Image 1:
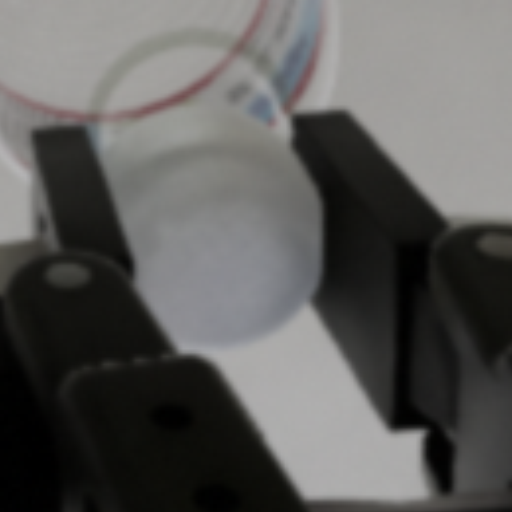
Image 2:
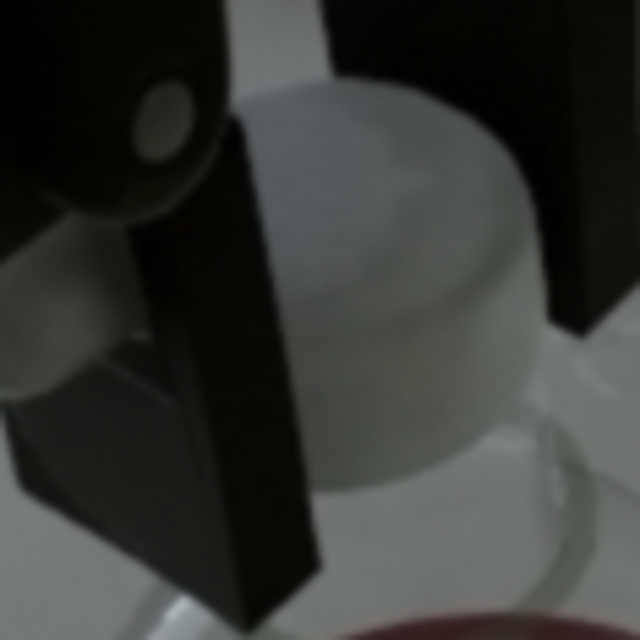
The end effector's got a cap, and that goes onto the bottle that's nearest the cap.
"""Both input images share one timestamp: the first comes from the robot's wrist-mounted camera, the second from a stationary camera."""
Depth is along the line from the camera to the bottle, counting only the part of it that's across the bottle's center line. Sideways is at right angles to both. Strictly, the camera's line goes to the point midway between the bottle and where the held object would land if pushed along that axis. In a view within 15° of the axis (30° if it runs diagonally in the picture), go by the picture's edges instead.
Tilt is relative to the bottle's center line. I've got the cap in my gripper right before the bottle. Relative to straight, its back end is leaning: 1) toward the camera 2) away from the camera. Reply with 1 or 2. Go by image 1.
1

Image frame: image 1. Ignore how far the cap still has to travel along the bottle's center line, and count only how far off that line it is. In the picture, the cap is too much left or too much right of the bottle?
Too much left

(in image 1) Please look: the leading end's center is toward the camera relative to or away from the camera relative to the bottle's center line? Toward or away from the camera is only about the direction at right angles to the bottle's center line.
Away

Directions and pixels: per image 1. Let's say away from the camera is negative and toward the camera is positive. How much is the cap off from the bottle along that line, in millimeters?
-4.0 mm
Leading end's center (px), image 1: (193, 210)
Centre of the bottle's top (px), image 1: (207, 163)
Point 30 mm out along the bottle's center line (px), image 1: (271, 288)
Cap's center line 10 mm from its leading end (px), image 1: (211, 246)
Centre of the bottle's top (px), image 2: (374, 414)
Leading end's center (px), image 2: (332, 339)
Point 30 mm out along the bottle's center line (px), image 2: (302, 46)
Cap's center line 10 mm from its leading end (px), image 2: (314, 227)
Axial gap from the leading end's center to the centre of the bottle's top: 2.2 mm
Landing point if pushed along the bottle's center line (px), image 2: (337, 363)
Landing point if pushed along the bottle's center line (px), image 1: (190, 202)
